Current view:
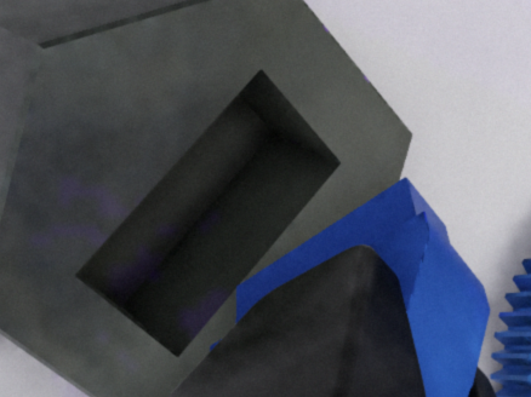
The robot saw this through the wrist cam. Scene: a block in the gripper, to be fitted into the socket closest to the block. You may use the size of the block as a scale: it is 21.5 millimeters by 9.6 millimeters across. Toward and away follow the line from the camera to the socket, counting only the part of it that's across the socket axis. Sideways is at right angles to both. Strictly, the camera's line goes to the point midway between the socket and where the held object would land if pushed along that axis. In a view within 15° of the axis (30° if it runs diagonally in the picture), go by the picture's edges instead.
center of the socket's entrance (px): [218, 215]
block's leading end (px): [341, 256]
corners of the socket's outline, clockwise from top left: [260, 68], [344, 161], [177, 357], [74, 275]
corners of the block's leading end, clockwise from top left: [235, 287], [406, 175], [447, 226], [280, 331]
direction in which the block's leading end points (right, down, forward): [-0.12, -0.52, 0.85]
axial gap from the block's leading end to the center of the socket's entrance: 19.1 mm
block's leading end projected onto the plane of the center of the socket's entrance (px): [240, 199]
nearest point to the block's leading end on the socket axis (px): [317, 274]
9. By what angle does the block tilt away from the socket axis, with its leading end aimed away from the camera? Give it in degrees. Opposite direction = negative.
+16
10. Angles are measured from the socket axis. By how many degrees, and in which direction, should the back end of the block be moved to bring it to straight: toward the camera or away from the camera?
16°, away from the camera
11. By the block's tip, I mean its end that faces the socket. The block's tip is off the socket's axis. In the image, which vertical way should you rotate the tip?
Down
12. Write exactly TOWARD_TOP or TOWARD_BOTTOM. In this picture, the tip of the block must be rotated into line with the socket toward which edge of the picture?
TOWARD_BOTTOM
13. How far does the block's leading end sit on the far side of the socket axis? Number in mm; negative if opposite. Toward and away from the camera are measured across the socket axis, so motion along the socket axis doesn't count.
+1.2
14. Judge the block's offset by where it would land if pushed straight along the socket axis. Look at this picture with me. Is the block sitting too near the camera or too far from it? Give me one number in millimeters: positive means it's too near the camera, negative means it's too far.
-1.2 mm
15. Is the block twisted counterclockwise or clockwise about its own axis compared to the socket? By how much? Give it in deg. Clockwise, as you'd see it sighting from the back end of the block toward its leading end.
clockwise, 1°
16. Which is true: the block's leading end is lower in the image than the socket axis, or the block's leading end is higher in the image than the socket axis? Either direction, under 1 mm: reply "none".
higher
